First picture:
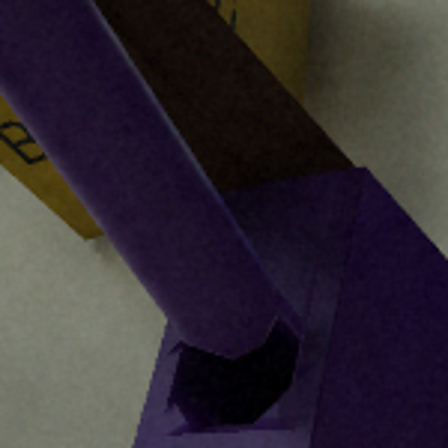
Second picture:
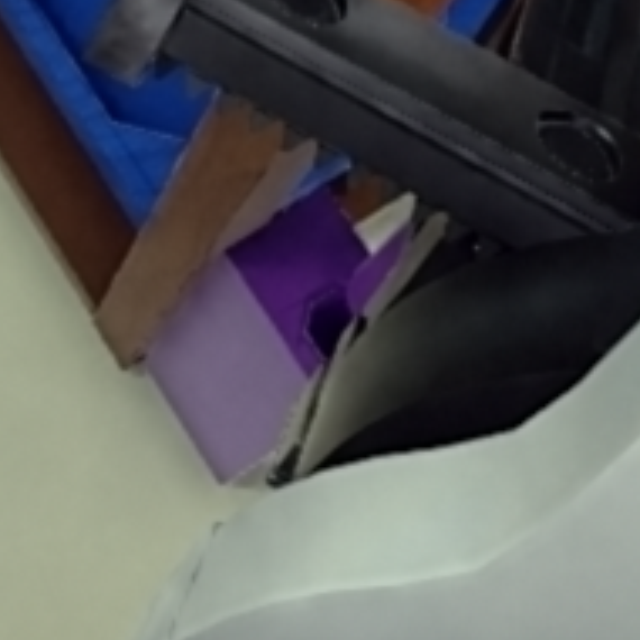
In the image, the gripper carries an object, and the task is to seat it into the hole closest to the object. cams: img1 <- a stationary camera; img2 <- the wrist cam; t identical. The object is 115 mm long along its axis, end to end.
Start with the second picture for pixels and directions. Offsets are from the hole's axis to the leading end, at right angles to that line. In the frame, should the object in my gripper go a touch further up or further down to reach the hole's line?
down
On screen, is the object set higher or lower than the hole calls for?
higher
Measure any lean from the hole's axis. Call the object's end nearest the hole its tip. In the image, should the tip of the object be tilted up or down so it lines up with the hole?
up
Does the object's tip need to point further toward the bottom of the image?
No
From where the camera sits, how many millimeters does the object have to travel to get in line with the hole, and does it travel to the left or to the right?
2.4 mm, to the left
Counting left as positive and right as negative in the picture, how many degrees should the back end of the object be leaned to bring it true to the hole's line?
6°
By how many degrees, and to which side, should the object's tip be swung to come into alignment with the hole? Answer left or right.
6 degrees, right
